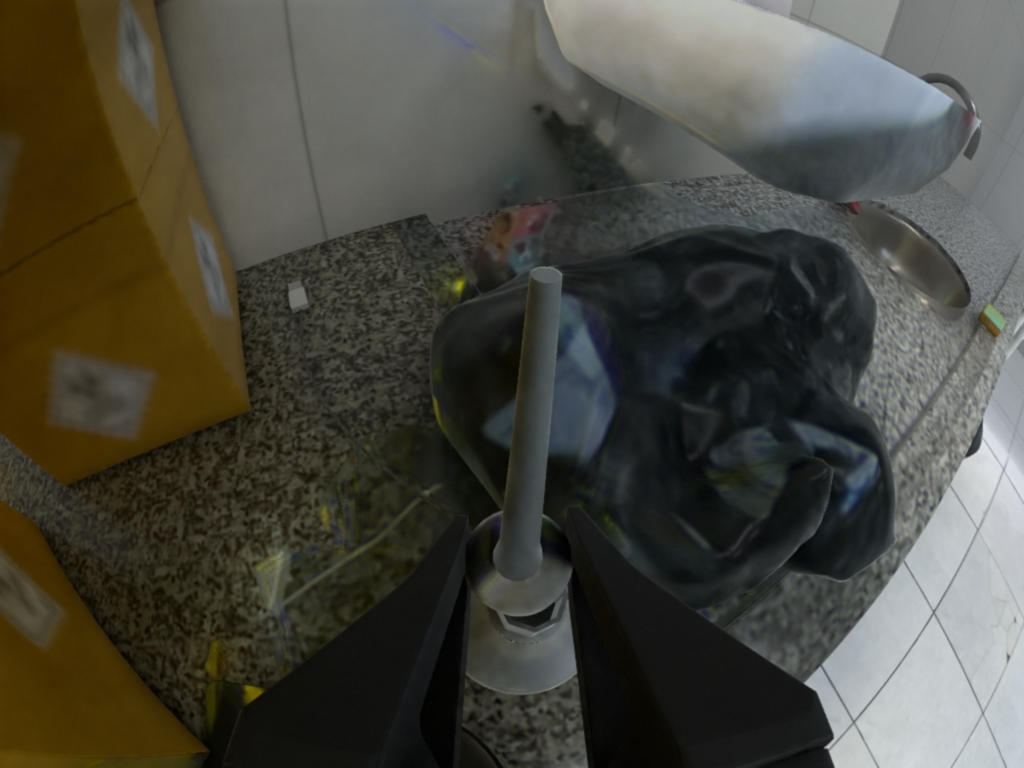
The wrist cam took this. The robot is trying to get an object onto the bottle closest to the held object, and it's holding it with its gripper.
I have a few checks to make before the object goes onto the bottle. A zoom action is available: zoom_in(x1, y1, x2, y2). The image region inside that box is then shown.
zoom_in(400, 410, 660, 670)
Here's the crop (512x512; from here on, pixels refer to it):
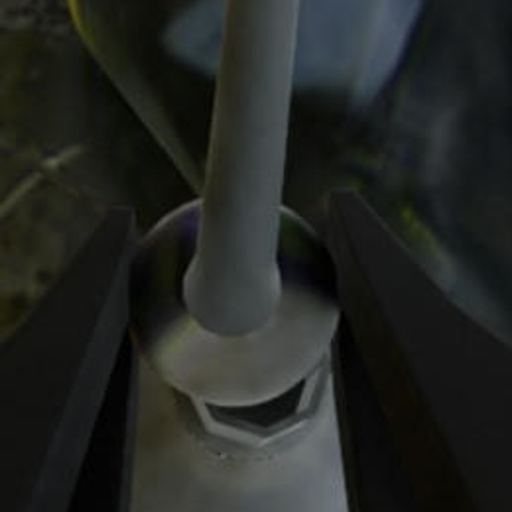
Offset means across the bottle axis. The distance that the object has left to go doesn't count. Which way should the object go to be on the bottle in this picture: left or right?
right
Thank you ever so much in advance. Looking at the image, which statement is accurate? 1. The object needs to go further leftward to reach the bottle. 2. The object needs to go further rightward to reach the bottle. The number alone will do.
2
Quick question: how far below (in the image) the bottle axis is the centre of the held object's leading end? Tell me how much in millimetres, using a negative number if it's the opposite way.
-6
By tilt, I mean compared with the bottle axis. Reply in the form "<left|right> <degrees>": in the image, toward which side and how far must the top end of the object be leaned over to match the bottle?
right 5
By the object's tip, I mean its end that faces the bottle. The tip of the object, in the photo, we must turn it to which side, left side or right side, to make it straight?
left
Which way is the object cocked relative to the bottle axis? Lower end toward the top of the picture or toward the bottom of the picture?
Up
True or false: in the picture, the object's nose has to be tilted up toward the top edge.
False
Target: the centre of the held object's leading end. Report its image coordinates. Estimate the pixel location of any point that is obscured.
(234, 315)
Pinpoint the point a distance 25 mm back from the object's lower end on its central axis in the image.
(232, 288)
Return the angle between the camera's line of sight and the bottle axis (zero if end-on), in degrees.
12
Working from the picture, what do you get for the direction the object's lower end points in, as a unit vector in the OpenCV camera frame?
[0.02, 0.50, 0.87]
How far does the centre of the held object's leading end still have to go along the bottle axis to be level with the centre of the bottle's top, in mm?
Unclear when looking along the axis: roughly 0 to 10 mm. A side view would settle it.
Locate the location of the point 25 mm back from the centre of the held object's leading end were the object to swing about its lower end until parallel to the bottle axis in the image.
(252, 262)
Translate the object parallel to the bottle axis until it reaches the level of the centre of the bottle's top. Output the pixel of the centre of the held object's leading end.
(230, 326)
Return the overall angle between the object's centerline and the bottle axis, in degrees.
9
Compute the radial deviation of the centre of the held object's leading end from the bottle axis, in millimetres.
8
